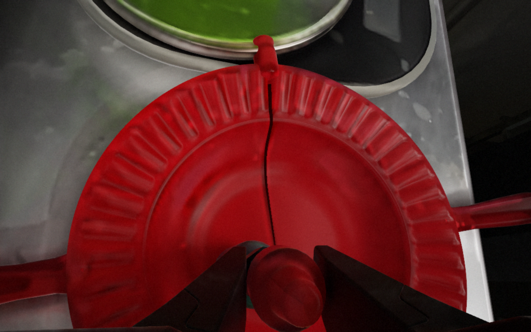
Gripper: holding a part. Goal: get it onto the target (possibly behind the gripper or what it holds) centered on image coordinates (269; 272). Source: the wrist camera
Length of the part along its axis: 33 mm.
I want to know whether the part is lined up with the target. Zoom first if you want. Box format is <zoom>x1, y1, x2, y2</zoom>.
<zoom>230, 162, 400, 332</zoom>
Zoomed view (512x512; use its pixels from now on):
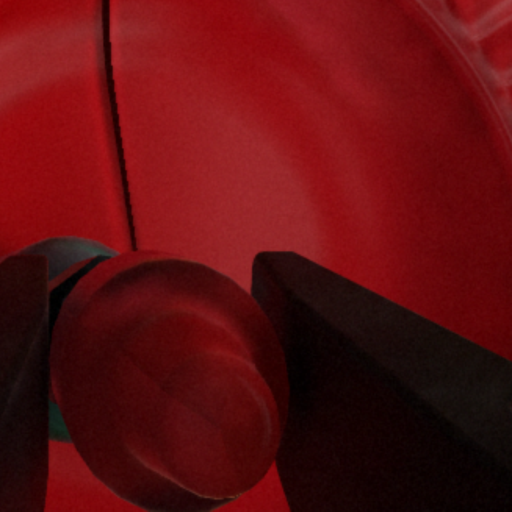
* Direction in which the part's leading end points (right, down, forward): [-0.07, 0.19, 0.98]
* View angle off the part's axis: 10°
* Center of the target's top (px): (118, 334)
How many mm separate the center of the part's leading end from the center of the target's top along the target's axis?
Hard to tell from nearly end-on: probably 0 to 11 mm. A look from the side would help.
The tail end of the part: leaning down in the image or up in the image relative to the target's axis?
Down
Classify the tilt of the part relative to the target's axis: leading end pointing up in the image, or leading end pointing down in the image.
Up
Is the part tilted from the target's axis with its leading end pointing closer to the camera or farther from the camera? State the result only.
Farther
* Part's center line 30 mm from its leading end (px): (195, 417)
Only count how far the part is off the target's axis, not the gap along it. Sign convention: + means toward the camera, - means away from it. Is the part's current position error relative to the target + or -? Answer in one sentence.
The error is -.
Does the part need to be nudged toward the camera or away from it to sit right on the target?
Toward it
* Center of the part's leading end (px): (150, 359)
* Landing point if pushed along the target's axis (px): (137, 359)
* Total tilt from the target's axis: 12°
